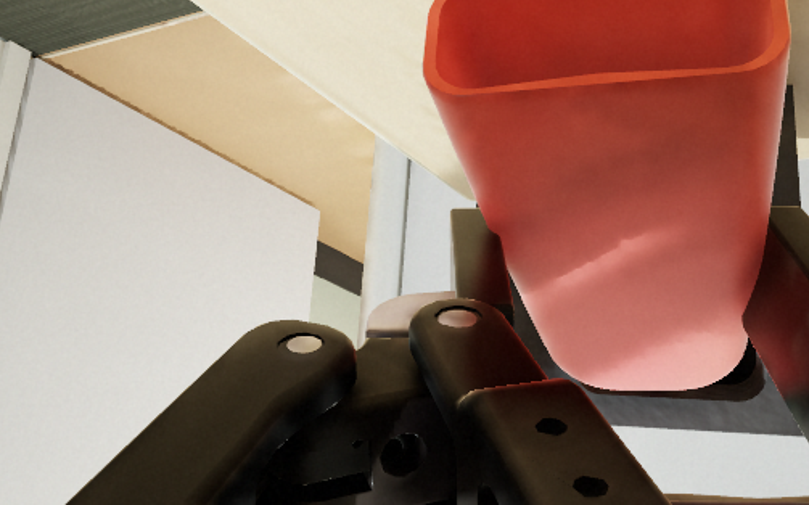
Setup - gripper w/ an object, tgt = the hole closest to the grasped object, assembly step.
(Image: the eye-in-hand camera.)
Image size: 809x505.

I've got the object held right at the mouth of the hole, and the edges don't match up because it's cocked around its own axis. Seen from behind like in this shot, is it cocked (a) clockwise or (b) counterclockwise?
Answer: b
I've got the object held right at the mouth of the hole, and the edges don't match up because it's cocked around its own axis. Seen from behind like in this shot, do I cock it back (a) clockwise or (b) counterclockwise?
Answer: a
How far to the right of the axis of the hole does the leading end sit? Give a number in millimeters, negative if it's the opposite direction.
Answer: -4.2
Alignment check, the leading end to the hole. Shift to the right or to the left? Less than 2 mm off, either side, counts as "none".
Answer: Right
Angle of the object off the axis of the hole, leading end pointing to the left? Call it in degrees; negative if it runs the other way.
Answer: -5.6
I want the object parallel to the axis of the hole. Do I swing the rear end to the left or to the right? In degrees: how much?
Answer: Right, 5.6 degrees
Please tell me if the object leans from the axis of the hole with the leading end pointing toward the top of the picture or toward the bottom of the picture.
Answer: Down
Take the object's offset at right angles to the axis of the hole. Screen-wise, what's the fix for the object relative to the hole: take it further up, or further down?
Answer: Take it further up on the screen.
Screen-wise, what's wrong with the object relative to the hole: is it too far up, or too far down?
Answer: It's too far down on the screen.
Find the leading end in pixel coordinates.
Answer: [648, 357]
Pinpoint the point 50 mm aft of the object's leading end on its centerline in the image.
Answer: [630, 240]
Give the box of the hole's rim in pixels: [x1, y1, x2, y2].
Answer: [574, 300, 767, 401]
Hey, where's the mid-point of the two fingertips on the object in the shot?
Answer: [618, 262]
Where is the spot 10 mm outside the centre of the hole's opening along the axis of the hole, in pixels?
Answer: [672, 360]
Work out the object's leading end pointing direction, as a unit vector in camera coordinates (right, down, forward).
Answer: [0.27, 0.52, 0.81]
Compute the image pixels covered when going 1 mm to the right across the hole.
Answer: 5.1
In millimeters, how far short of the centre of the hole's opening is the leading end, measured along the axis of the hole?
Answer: Can't tell exactly when looking along the axis: about 0 to 16 mm. A look from the side would settle it.
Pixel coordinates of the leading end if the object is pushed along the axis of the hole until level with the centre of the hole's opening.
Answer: [647, 353]
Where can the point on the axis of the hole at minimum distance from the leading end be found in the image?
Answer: [670, 354]
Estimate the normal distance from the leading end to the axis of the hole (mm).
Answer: 4.3 mm
